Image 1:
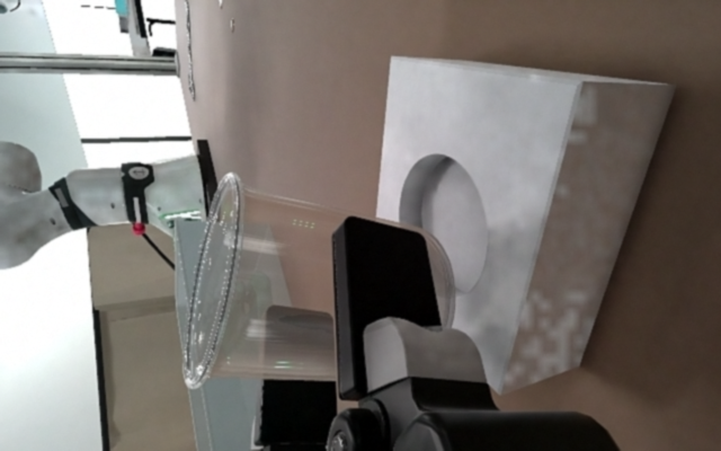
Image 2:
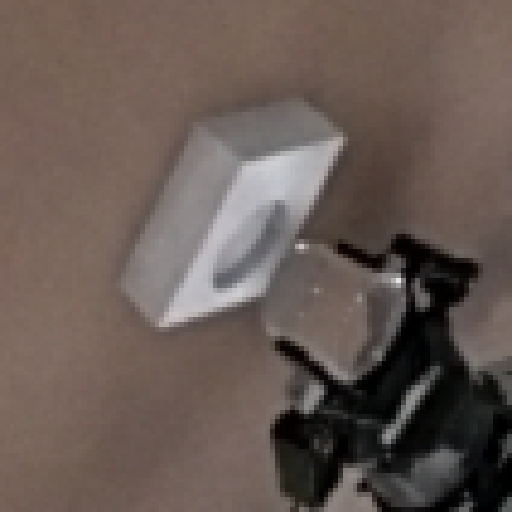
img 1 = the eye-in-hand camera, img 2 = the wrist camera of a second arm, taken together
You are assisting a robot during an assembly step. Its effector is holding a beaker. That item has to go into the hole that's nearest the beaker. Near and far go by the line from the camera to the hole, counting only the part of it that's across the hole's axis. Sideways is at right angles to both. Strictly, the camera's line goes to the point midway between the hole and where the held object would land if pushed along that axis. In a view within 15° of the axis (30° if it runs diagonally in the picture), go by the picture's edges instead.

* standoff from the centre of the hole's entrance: 21.2 mm
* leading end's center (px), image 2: x=288, y=286
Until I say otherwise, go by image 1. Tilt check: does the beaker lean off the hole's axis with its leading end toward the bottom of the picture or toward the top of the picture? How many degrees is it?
17° down
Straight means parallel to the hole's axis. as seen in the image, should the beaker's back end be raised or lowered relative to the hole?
it should be lowered.
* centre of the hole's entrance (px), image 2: x=250, y=245
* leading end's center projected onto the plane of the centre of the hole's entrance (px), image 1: x=468, y=290
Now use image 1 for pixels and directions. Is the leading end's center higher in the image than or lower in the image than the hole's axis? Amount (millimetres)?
22.2 mm lower
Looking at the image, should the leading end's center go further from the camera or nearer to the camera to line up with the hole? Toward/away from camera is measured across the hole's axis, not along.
further
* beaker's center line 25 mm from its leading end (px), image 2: x=322, y=304
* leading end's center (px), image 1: x=412, y=303
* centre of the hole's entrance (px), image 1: x=436, y=226
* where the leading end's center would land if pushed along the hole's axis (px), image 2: x=262, y=260
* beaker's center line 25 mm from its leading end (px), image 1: x=335, y=293
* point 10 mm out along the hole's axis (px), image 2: x=262, y=257
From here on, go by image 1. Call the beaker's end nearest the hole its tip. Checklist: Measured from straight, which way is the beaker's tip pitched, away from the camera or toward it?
The tip is pitched 5° away from the camera.
